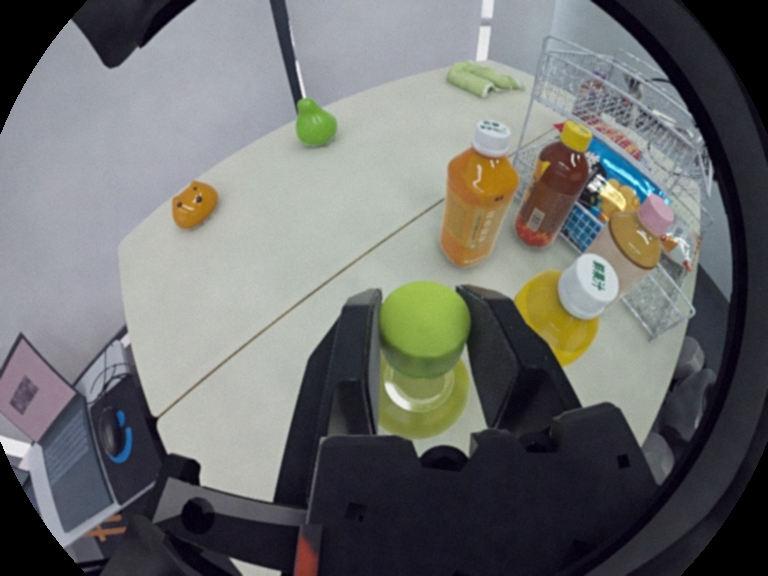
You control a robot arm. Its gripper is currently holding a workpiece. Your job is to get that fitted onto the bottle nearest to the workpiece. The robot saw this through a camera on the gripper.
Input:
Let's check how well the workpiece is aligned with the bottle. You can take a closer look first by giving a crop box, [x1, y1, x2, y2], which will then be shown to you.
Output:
[370, 290, 510, 430]
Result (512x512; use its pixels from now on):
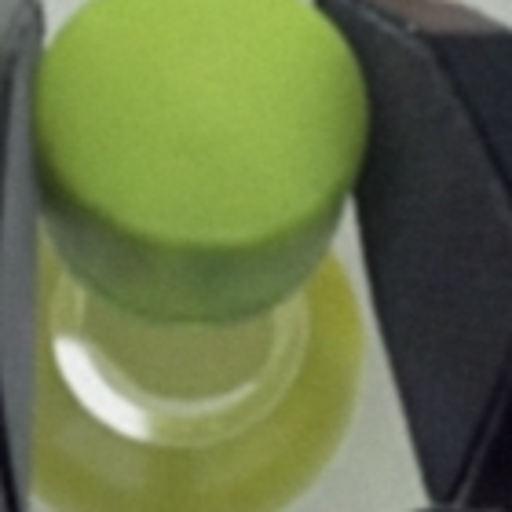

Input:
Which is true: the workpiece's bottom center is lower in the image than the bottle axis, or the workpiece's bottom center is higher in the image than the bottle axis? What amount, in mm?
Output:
higher, 6.9 mm

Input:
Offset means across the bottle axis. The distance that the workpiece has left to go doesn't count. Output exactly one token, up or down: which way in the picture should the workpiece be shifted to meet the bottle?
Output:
down

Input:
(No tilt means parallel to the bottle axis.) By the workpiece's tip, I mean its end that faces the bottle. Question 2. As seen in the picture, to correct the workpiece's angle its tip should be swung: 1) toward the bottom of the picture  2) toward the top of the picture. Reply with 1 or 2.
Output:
2

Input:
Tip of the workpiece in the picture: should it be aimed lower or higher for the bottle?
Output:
higher

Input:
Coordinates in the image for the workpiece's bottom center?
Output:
x=190, y=193

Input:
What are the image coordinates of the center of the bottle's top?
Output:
x=189, y=290

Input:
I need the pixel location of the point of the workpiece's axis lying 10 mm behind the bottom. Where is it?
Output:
x=196, y=141

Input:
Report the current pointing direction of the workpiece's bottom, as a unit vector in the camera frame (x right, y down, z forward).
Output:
[0.06, 0.63, 0.77]

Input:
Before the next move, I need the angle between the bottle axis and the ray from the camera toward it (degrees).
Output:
13 deg

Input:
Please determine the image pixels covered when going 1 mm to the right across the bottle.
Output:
9.3

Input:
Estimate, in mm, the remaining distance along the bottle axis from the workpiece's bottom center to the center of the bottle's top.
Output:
Hard to tell from nearly end-on: roughly 10 to 22 mm. A side view would help.

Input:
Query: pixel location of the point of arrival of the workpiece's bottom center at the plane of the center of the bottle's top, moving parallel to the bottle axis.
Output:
x=183, y=229

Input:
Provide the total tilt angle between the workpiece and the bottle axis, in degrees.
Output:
11 deg
